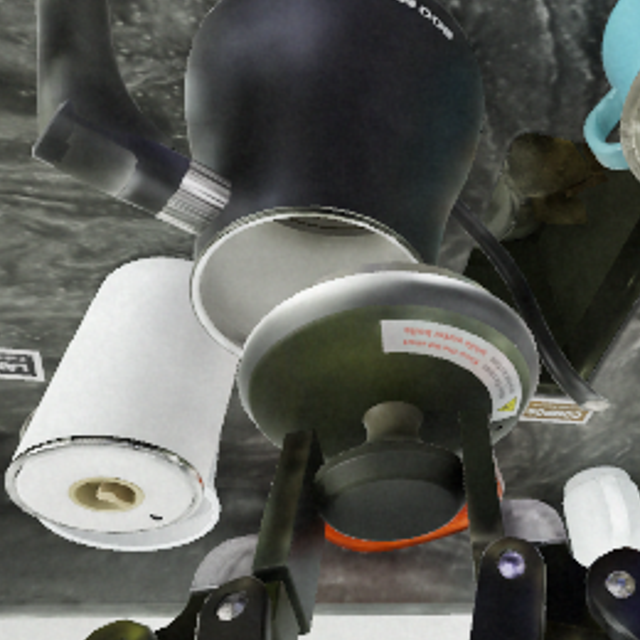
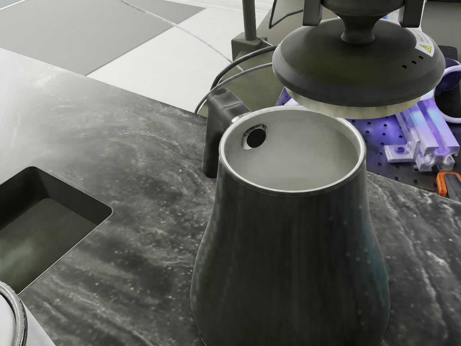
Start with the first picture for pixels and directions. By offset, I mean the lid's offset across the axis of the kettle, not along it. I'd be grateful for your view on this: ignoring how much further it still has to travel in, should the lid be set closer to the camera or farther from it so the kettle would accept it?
farther
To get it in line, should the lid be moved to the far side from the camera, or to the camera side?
To the far side from the camera, 18.3 mm.
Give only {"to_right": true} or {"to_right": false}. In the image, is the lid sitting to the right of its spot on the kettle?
{"to_right": true}
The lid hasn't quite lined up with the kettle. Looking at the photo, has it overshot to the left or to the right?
It has overshot to the right.
